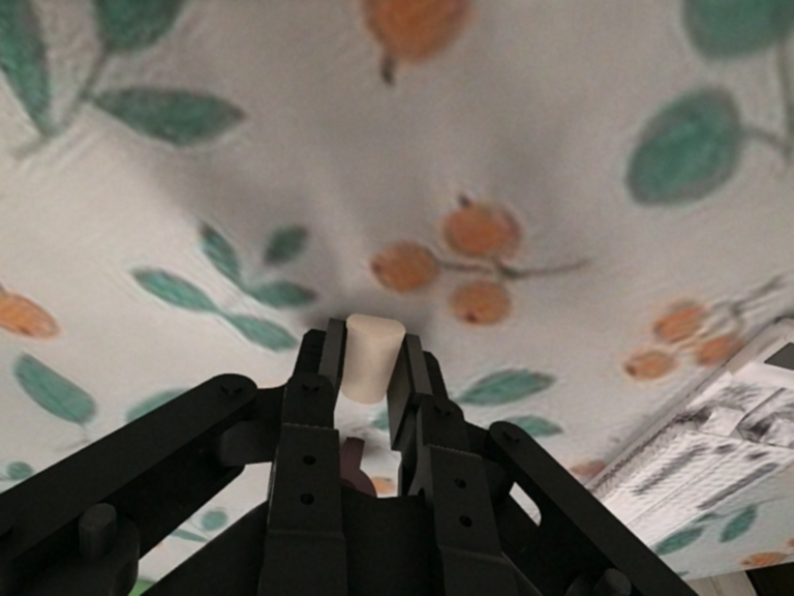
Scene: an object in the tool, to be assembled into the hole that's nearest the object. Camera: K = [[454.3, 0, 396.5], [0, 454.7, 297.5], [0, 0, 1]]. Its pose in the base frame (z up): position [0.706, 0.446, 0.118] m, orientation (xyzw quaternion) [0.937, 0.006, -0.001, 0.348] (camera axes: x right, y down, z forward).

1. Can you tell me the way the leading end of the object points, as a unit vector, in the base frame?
[-0.19, -0.91, 0.37]
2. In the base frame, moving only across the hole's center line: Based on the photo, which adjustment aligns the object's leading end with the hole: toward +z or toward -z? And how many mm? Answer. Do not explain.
13.5 mm +z
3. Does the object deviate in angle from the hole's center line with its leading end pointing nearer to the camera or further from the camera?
Nearer
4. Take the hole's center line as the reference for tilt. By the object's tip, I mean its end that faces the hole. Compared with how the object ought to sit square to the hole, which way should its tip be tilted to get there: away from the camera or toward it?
Away from the camera
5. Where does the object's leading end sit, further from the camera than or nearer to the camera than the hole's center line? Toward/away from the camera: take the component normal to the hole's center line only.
Further
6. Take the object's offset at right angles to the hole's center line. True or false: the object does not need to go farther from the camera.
True
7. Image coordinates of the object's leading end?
[362, 392]
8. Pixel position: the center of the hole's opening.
[336, 500]
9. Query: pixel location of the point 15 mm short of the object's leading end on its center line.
[370, 354]
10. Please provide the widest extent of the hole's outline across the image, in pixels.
48
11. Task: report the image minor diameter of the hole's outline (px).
47
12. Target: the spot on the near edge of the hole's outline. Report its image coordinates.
[330, 524]
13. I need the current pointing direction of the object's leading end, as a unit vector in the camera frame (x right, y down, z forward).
[-0.20, 0.93, 0.31]
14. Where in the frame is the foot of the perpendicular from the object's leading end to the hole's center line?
[357, 425]
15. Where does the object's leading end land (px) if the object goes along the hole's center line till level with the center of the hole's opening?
[342, 469]
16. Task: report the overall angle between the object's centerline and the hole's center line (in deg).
22
